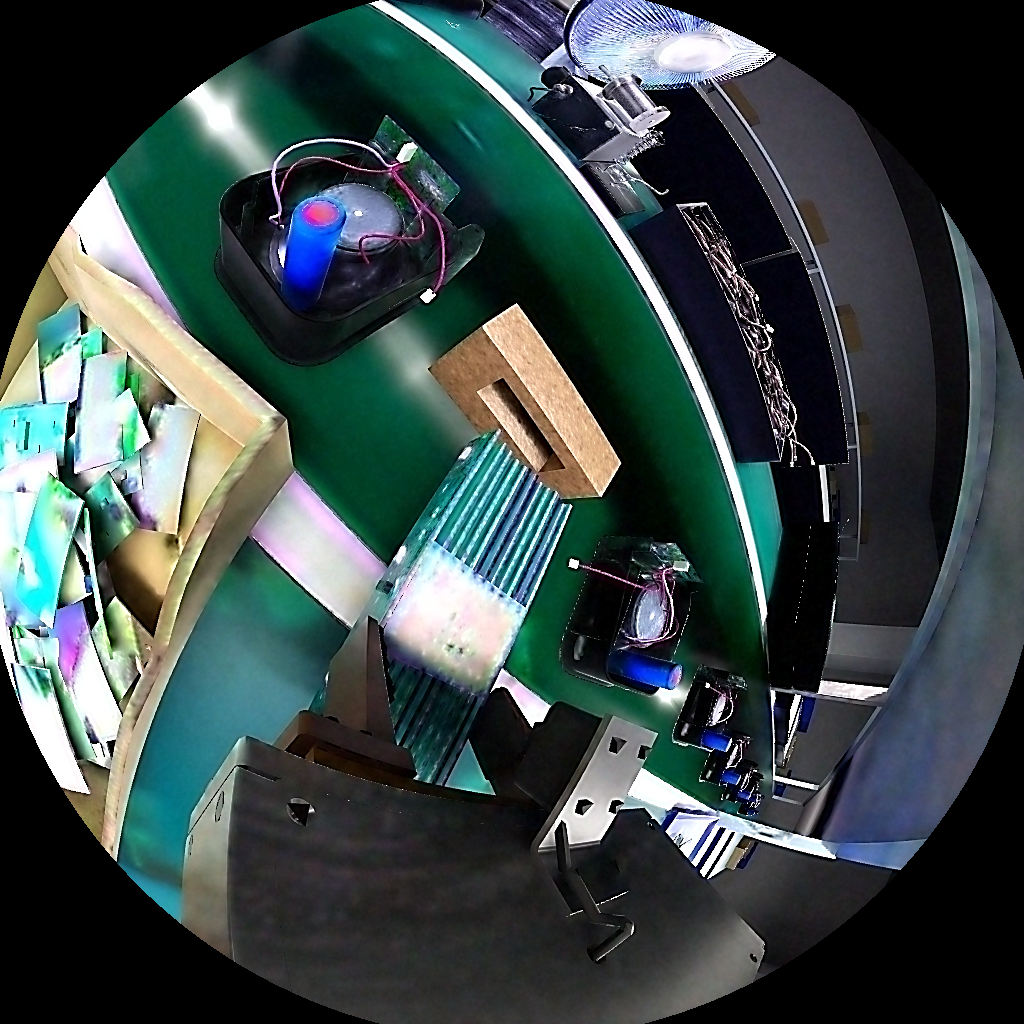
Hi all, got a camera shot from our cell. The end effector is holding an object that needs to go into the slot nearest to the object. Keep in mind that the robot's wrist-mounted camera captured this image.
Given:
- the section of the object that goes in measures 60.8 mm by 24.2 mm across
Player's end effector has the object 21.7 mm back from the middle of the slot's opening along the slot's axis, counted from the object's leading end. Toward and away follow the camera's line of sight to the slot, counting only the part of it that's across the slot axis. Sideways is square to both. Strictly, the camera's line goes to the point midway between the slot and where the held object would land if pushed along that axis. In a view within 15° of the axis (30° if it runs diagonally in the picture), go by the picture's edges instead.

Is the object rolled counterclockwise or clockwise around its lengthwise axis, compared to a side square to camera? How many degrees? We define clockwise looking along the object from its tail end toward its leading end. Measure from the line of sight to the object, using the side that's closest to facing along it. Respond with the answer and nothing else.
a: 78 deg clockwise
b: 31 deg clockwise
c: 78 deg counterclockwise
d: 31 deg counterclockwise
b
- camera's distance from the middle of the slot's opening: 20.4 cm
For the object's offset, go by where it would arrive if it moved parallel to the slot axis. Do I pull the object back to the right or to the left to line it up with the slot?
left
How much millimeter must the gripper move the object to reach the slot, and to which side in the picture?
16.0 mm to the left
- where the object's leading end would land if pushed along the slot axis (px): [544, 447]
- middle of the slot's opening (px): [522, 429]
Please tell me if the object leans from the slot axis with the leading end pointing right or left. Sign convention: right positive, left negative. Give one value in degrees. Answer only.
-9
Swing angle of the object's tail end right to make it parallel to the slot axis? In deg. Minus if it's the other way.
-9
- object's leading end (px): [523, 473]
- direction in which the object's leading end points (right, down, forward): [0.41, -0.79, 0.45]
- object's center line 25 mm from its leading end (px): [503, 510]
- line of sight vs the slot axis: 53 deg
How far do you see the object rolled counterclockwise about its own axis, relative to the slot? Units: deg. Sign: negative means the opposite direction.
1
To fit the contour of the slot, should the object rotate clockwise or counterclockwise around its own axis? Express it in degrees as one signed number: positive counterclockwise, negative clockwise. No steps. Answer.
-1
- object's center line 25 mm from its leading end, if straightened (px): [496, 506]
